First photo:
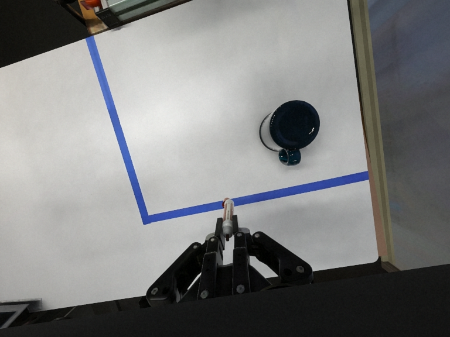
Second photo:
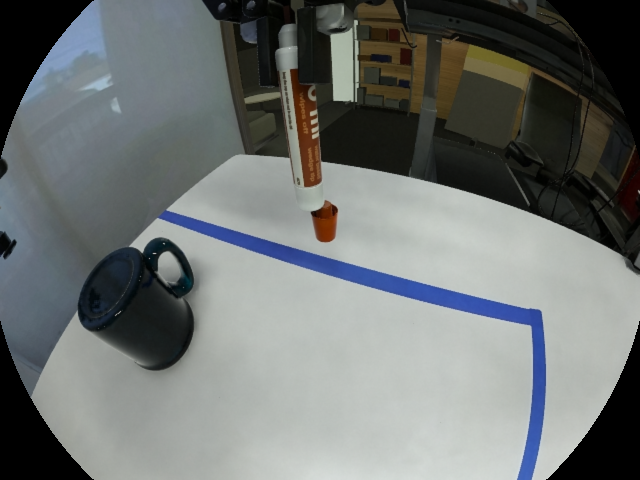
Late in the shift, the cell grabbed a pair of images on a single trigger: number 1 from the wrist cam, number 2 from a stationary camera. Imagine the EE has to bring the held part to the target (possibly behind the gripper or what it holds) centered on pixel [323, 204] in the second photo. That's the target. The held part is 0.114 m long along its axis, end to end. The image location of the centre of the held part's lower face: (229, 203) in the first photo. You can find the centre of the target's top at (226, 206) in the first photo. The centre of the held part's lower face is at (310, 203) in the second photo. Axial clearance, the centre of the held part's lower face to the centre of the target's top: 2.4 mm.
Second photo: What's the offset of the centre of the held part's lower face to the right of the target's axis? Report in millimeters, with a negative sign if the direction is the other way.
-8
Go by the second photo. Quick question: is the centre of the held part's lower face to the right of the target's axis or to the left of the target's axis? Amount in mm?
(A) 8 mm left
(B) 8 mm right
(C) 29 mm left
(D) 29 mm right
A
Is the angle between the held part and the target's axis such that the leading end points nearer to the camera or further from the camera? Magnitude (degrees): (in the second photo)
0 degrees
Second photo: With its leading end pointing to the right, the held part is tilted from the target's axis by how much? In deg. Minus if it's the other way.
1
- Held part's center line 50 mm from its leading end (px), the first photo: (228, 215)
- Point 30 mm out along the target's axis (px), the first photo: (225, 212)
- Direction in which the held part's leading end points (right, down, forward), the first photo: [0.05, -0.13, 0.99]
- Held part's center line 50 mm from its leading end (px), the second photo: (301, 126)
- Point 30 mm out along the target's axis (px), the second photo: (321, 162)
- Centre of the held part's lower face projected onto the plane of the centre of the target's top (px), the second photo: (310, 206)
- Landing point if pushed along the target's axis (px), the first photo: (229, 203)
